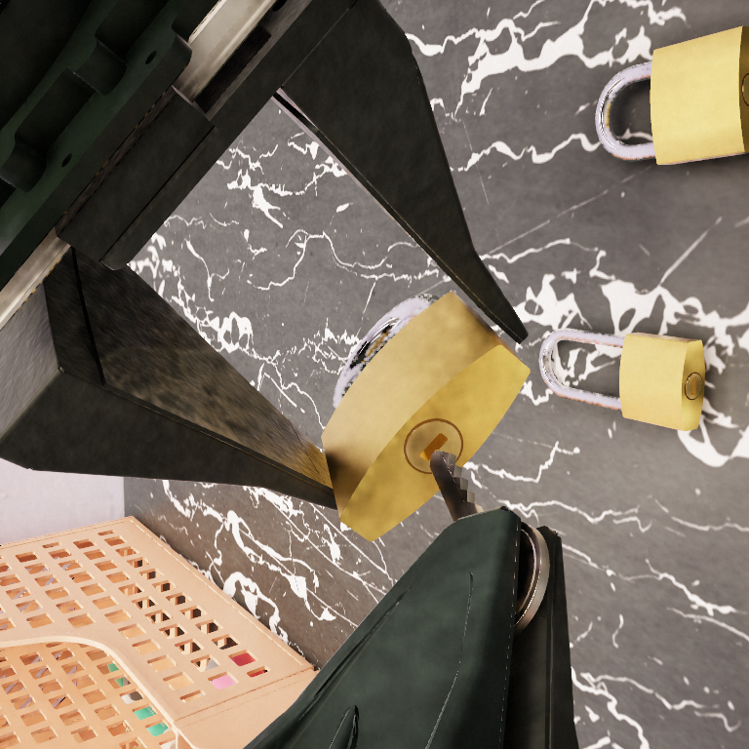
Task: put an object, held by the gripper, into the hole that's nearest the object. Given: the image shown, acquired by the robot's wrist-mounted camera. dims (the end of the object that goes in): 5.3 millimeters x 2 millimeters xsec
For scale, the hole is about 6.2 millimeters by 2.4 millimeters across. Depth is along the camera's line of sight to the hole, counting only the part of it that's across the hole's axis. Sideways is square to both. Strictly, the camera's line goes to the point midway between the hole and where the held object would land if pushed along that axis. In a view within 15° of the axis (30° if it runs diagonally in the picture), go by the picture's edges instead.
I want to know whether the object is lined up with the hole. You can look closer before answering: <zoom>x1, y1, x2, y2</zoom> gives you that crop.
<zoom>350, 370, 550, 570</zoom>
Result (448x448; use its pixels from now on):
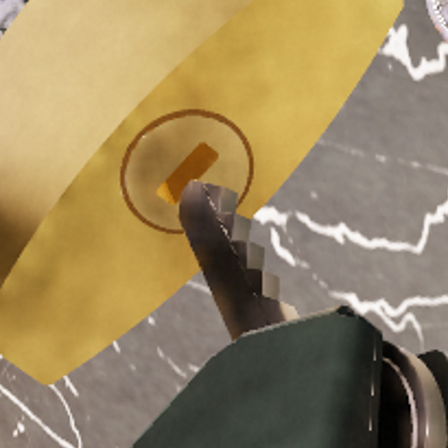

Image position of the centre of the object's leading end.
(193, 190)

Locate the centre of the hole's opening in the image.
(187, 173)

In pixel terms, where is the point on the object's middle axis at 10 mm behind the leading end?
(229, 266)

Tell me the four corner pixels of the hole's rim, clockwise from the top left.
(201, 139), (221, 154), (174, 207), (154, 192)

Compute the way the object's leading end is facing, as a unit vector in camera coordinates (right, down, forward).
[-0.22, -0.51, 0.84]

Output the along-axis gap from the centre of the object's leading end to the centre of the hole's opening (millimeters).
10.8 mm

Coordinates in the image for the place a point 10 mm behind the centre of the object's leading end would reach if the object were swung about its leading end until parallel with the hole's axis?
(222, 246)

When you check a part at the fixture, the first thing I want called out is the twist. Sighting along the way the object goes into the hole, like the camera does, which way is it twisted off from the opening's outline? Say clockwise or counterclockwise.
counterclockwise

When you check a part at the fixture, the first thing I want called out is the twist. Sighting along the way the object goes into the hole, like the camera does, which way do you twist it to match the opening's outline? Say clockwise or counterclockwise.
clockwise

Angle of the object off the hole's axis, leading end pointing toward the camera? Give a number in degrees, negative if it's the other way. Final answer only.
11

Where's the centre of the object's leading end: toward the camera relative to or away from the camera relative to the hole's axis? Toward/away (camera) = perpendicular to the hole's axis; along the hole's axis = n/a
Toward

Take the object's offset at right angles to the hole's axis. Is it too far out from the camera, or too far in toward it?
Too far in toward the camera, 4.3 mm.
